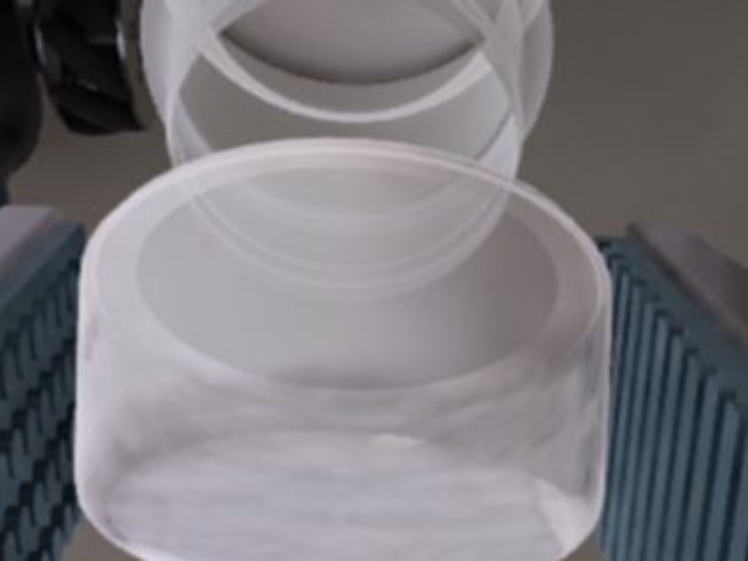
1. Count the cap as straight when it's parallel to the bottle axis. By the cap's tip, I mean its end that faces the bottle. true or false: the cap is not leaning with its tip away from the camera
true
